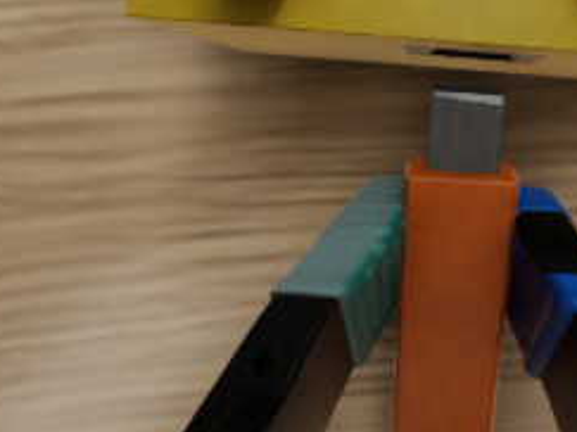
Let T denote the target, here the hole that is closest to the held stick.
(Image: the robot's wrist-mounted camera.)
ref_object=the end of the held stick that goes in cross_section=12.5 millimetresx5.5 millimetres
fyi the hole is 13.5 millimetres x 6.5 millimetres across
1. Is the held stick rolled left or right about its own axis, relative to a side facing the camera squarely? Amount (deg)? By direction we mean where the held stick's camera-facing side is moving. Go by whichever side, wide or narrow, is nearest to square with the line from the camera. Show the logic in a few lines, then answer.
Across its leading end, its midline runs from (431, 87) to (504, 92)
Square to the camera, that would run from (431, 86) to (505, 92)
So it's rolled about 2° right
So: 2 degrees right
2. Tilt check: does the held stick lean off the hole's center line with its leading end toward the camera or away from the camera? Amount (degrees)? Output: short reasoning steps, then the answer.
If it were straight, the held stick would be seen about 87° from end-on
It's seen about 102° from end-on
Its tail end leans 102 - 87 = 15° away from the camera, so its leading end points toward the camera
So: 15 degrees toward
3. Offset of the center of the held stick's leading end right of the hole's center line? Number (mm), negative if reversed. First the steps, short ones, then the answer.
Leading end at (468, 89), hole at (472, 55)
Gap along the axis ≈ 6.4 mm
Pushed straight in, it lands at (471, 51)
Its miss has a component of 1.4 px left
Scale that way ≈ 5.72 px/mm
Offset = 1.4 / 5.72 = 0.2 mm
So: -0.2
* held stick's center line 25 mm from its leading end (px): (457, 222)
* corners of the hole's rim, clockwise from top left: (431, 49), (516, 55), (509, 60), (431, 54)
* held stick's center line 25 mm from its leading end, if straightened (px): (457, 235)
